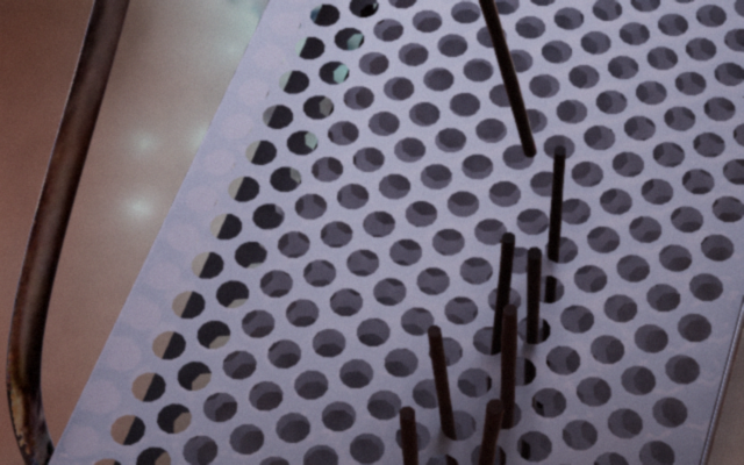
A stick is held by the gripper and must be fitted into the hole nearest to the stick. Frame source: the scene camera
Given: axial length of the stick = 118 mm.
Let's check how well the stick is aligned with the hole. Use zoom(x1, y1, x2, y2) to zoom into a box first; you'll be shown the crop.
zoom(360, 40, 690, 370)
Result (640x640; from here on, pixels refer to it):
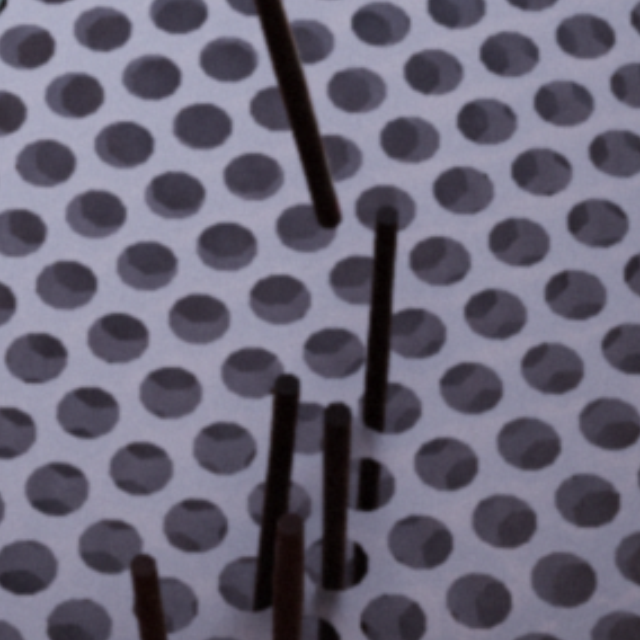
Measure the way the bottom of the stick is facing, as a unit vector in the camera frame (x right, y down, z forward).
[0.24, 0.48, 0.84]
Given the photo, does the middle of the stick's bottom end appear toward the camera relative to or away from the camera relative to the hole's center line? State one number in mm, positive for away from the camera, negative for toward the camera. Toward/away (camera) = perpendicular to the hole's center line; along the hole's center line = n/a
0.5
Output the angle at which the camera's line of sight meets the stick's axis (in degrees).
33°
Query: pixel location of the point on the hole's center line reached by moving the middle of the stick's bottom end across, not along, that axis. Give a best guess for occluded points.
(317, 221)
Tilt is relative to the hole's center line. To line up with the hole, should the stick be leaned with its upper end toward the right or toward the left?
Its upper end should be leaned toward the right.
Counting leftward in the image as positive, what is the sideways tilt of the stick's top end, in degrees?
11°
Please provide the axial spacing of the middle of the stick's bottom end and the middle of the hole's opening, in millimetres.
43.6 mm
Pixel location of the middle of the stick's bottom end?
(330, 219)
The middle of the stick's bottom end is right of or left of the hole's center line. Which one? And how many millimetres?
right, 1.5 mm
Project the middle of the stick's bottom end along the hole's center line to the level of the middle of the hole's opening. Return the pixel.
(319, 425)
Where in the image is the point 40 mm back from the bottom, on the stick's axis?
(267, 25)
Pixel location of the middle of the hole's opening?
(307, 428)
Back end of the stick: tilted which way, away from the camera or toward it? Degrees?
Toward the camera, 5°
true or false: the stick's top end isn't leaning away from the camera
true
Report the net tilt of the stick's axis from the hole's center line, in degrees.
12°
